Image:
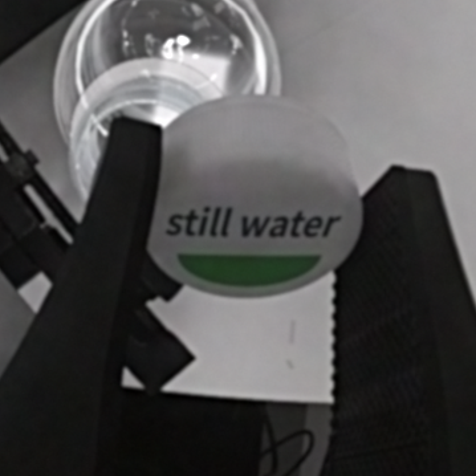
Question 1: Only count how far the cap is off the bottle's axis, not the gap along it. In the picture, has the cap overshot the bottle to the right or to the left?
It has overshot to the right.
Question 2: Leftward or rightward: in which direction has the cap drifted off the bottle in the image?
Rightward
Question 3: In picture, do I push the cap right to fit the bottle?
No
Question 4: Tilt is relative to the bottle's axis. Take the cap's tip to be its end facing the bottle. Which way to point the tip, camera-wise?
Away from the camera.
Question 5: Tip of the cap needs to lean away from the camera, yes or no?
Yes
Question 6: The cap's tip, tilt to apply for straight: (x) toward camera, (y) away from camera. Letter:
y
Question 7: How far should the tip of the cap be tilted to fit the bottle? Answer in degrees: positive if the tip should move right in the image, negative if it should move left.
+2°
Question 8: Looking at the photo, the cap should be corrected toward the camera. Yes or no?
No
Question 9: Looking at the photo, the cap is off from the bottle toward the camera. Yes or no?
Yes
